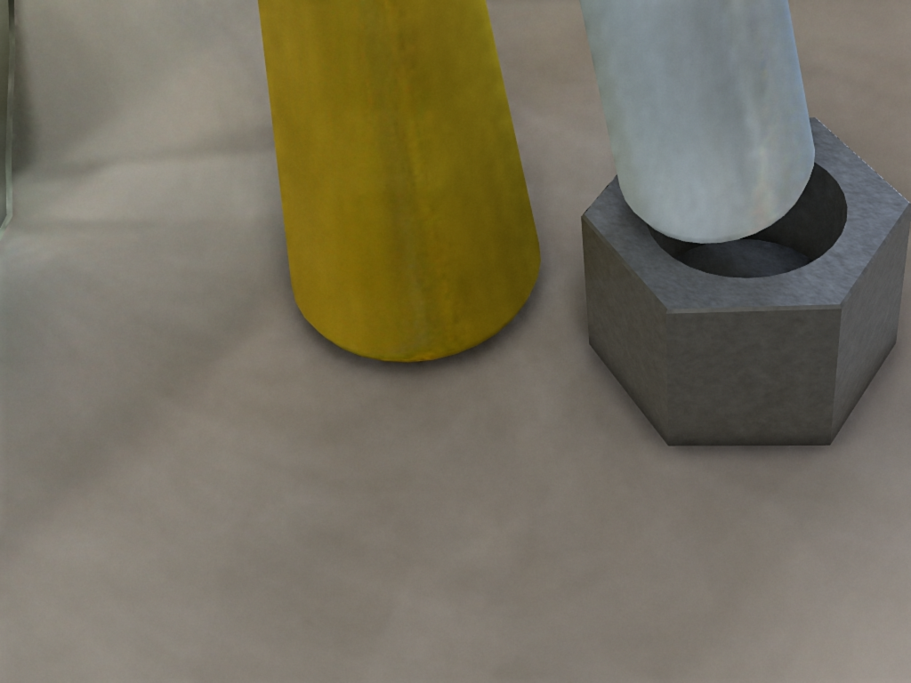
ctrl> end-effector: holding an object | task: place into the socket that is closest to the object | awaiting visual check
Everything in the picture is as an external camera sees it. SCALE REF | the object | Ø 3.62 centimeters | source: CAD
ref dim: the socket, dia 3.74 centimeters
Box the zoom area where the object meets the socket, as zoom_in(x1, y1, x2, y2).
zoom_in(491, 0, 911, 420)
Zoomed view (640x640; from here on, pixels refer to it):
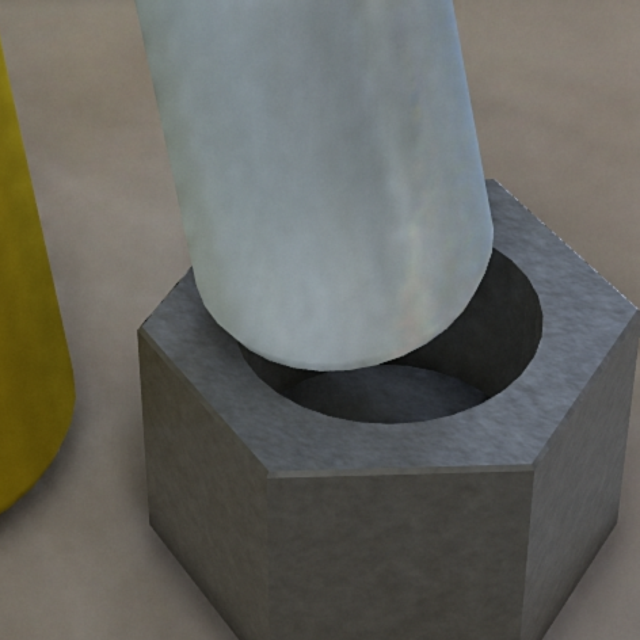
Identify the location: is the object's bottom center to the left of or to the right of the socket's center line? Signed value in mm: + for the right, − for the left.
-5
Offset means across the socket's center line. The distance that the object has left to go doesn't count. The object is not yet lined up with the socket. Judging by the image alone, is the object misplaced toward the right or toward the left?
Toward the left
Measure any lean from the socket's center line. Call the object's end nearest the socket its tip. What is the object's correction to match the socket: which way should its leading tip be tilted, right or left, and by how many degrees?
Left, 8.1 degrees
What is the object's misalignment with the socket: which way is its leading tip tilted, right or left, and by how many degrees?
Right, 8.1 degrees
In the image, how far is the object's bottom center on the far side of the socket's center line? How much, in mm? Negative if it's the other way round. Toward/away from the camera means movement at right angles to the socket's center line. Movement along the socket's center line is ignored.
+3
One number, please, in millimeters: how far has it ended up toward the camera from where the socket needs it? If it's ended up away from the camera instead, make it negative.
-3 mm
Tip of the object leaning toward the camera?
No
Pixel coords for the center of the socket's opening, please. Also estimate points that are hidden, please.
(387, 317)
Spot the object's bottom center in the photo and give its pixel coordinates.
(345, 267)
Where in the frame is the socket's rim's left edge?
(233, 316)
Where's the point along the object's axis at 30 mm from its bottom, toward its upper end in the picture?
(310, 89)
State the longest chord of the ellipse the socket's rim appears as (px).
308 px
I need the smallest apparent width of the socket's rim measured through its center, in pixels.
203 px
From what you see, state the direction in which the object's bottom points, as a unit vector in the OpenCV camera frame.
[0.25, 0.61, 0.75]
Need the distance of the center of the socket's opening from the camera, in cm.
33.0 cm
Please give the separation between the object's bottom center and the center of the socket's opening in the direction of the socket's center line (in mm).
5 mm
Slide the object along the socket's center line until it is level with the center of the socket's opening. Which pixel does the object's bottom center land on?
(345, 299)
